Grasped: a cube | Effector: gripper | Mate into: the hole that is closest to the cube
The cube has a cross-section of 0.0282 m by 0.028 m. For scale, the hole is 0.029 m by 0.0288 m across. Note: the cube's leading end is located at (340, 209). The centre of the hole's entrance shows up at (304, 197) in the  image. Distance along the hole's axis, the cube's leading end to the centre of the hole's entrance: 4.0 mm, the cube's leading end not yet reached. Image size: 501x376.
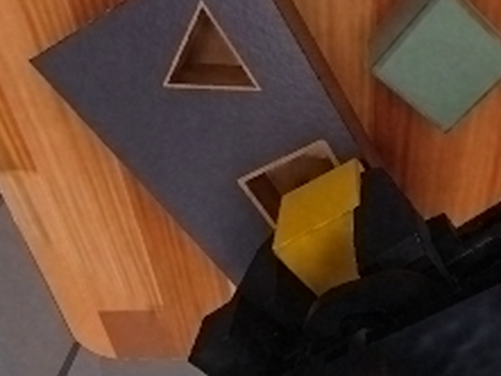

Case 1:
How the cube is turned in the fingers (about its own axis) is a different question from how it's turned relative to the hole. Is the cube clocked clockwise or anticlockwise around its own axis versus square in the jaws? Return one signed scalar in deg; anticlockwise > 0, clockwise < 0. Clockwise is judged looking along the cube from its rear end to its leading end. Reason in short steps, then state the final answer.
Across its leading end, its midline runs from (303, 227) to (377, 190)
Square in the fingers, that would run from (306, 231) to (375, 186)
So it's rolled about 7° clockwise
Answer: -7
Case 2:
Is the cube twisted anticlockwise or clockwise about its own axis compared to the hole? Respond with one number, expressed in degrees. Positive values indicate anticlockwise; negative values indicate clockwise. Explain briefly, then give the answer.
Across its leading end, its midline runs from (303, 227) to (377, 190)
Matched to the hole, that would run from (302, 226) to (378, 191)
So it's rolled about 2° anticlockwise
Answer: 2
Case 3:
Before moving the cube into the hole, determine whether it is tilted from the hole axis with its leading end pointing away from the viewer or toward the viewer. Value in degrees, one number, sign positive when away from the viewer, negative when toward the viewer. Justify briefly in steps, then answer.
If it were straight, the cube would be seen about 36° from end-on
It's seen about 31° from end-on
Its rear end leans 36 - 31 = 5° toward the viewer, so its leading end points away from the viewer
Answer: 5
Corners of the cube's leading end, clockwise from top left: (280, 196), (356, 155), (397, 221), (325, 257)
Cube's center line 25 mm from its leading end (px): (341, 254)
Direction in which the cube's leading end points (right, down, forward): [-0.05, -0.50, 0.87]
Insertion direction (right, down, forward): [-0.02, -0.57, 0.82]
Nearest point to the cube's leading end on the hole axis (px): (303, 204)
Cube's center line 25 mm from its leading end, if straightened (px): (339, 260)
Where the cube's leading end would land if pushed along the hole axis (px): (340, 202)
